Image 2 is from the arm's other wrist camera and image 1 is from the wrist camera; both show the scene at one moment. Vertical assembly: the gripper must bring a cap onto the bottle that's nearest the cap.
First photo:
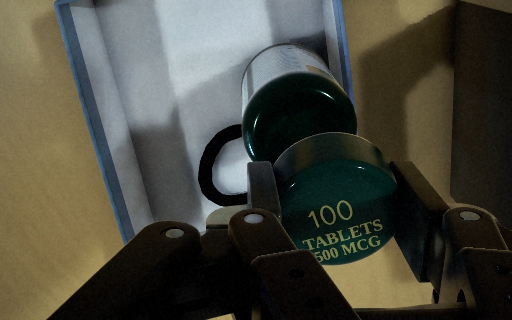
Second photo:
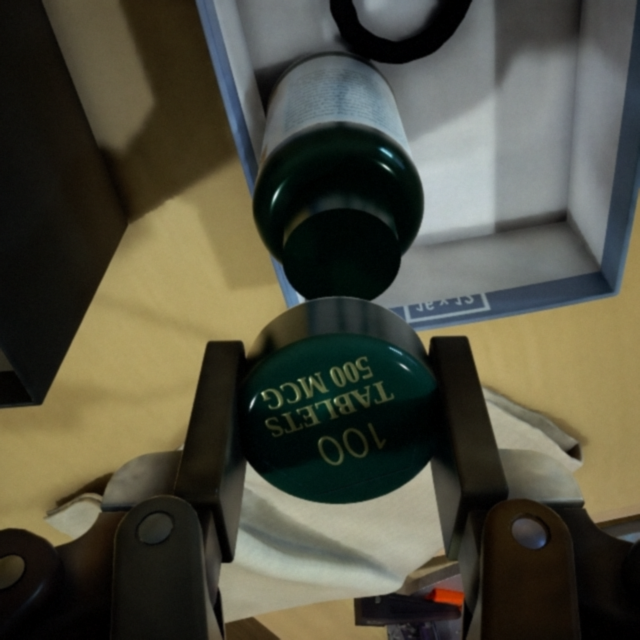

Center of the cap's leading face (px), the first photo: (328, 184)
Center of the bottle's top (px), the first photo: (306, 152)
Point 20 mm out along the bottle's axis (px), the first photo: (313, 172)
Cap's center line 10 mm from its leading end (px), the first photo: (333, 203)
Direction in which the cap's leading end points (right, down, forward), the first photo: [-0.03, -0.55, 0.84]
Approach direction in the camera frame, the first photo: [-0.03, -0.37, 0.93]
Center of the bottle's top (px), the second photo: (341, 261)
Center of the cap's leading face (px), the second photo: (336, 378)
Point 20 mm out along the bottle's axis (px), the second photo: (344, 308)
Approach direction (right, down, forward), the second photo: [-0.01, -0.63, 0.77]
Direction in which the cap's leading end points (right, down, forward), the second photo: [0.00, -0.47, 0.88]
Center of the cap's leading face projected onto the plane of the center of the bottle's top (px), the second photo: (332, 274)
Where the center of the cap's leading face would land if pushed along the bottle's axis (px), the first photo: (313, 142)
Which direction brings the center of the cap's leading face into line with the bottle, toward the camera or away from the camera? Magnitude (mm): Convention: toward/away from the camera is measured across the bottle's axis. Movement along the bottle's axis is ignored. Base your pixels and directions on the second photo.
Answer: 3.9 mm toward
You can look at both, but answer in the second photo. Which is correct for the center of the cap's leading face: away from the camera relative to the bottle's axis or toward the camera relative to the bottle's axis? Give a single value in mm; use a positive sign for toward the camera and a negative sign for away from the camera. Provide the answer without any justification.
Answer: -3.9
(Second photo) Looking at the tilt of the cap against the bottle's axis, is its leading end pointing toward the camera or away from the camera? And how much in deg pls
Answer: 11° away
